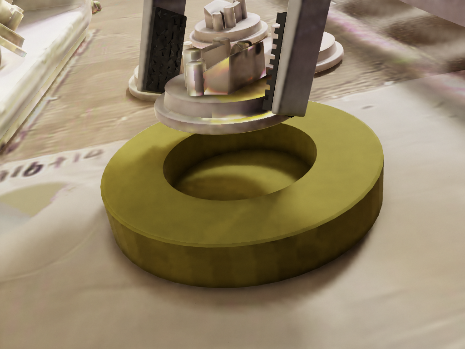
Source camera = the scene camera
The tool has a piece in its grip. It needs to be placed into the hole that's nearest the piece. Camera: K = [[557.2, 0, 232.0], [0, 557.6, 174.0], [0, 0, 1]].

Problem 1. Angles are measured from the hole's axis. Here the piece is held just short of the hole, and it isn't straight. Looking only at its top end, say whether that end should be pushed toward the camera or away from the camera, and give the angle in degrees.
Toward the camera, 4.9°
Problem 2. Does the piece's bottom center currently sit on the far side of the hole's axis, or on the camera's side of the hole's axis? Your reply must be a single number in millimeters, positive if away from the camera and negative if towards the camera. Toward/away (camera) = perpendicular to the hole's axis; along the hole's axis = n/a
12.5
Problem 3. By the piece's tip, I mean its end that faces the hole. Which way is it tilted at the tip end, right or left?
left
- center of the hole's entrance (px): (239, 156)
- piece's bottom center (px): (228, 106)
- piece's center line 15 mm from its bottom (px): (225, 75)
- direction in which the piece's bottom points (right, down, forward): [0.07, 0.89, 0.45]
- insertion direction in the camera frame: [0.13, 0.84, 0.52]
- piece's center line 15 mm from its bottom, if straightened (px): (223, 76)
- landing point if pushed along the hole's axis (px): (233, 143)
